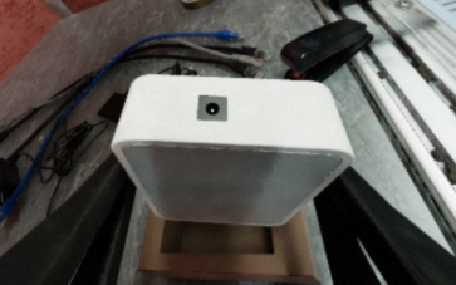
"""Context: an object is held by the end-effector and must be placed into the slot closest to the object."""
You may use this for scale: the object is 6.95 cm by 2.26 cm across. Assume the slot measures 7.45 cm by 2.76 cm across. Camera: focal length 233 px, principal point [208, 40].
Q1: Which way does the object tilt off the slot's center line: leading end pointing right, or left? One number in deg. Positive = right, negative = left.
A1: -23

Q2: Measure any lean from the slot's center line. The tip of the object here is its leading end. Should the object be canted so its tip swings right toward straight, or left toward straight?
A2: Right

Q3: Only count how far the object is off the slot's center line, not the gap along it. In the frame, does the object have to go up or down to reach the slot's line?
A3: It has to go down in the frame.

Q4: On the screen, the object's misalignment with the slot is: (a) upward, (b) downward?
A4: (a) upward

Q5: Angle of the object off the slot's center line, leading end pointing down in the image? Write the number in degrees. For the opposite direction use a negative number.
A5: -4

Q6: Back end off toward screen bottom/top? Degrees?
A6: Toward screen bottom, 4°

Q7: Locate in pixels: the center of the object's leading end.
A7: [219, 200]

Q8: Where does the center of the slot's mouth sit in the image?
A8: [213, 224]

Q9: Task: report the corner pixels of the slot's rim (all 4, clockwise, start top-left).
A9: [167, 202], [267, 196], [274, 254], [159, 253]

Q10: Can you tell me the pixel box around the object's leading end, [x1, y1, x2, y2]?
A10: [164, 176, 273, 227]

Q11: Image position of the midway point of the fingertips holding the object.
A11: [224, 150]

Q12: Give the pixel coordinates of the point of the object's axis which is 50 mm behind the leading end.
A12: [223, 169]

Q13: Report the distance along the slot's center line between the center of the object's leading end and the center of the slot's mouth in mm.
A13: 24.3 mm

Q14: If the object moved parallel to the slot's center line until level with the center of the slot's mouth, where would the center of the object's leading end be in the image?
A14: [232, 212]
